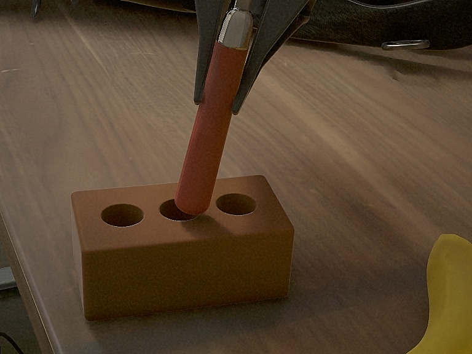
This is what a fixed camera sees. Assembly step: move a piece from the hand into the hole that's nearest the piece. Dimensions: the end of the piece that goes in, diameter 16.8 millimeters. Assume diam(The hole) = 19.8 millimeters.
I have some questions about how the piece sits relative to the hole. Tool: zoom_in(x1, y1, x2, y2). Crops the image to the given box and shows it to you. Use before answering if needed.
zoom_in(80, 70, 280, 270)
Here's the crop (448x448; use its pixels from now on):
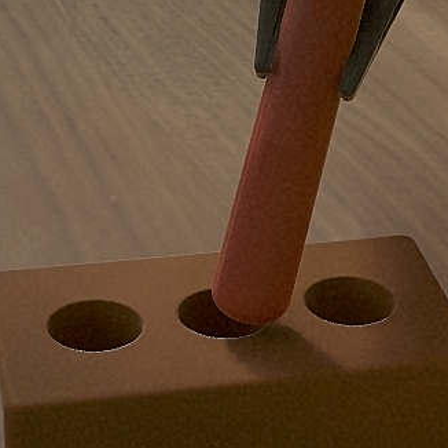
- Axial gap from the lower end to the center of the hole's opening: 3.4 mm
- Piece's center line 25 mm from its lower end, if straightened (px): (250, 210)
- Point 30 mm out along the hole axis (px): (229, 189)
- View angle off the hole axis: 58 degrees
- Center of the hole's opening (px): (225, 312)
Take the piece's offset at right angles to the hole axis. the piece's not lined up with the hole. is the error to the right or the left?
to the right
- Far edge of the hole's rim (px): (226, 288)
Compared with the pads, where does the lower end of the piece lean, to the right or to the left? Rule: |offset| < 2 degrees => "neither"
neither
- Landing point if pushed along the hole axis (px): (245, 327)
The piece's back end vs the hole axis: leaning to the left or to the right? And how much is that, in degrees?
10 degrees right
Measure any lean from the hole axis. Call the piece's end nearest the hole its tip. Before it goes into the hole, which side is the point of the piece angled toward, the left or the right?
It's angled toward the left.
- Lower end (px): (245, 314)
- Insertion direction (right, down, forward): [-0.06, 0.86, 0.50]
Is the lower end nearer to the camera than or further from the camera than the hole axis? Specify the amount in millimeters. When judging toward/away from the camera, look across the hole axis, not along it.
5.6 mm nearer
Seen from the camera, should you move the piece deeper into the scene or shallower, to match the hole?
Deeper
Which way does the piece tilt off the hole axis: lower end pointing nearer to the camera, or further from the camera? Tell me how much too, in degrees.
1 degree further
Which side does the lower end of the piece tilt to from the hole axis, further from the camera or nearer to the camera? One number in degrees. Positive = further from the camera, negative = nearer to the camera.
1
